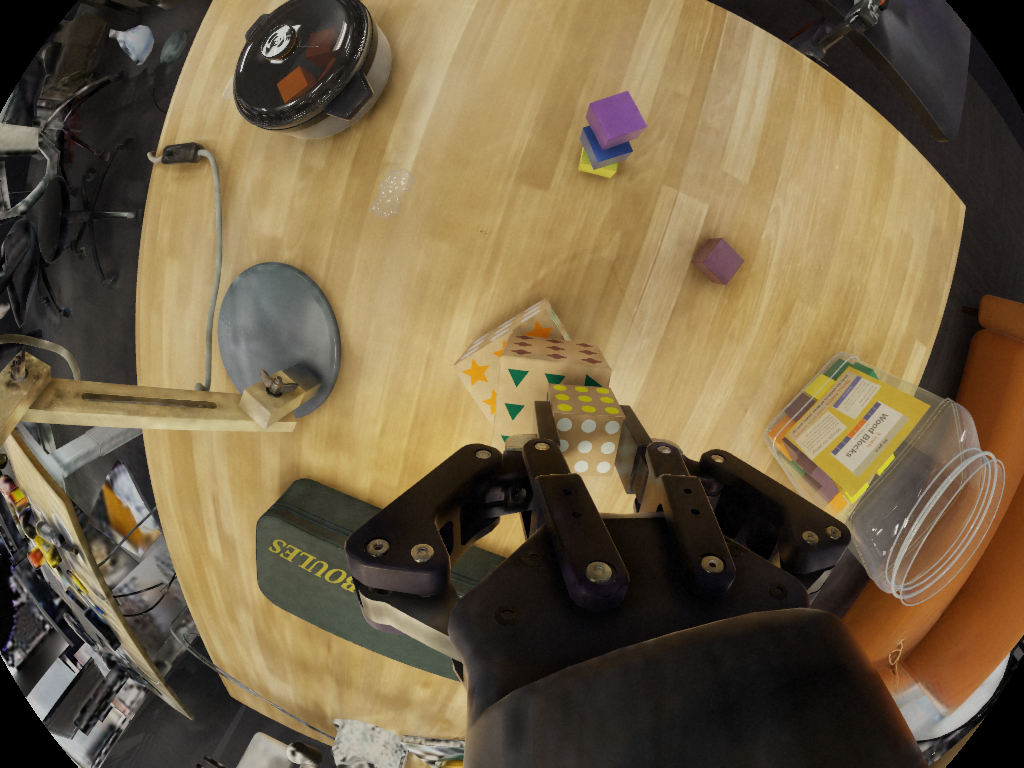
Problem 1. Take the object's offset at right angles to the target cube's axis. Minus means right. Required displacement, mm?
12.5 mm
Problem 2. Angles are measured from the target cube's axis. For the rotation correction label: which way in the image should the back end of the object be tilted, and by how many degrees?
Left, 3°
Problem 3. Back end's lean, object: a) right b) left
a
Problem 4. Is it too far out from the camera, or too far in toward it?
Too far in toward the camera, 2.2 mm.
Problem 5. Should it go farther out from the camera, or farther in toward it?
Farther out from the camera, 2.2 mm.
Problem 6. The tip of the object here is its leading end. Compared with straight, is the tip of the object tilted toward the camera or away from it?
The tip is tilted 5° toward the camera.
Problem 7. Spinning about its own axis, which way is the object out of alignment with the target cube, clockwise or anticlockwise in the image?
It's out anticlockwise.
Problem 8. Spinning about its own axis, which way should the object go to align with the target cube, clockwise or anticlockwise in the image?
It should go clockwise.
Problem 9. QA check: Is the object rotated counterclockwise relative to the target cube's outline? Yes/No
Yes
